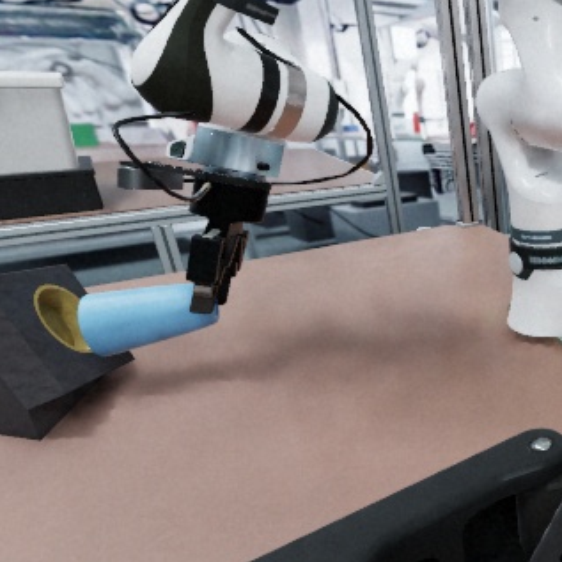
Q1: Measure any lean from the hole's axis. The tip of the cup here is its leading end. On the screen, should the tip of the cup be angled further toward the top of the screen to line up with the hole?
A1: No
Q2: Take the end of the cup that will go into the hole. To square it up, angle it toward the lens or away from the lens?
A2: Away from the lens
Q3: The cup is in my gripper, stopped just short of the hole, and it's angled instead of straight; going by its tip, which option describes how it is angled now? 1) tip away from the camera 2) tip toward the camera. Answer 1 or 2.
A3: 2
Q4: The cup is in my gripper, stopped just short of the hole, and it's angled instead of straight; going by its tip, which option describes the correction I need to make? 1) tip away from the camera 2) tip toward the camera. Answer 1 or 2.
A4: 1
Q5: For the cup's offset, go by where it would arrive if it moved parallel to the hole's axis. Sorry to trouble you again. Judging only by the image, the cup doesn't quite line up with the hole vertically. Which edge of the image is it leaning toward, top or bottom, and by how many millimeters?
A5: Bottom, 18 mm
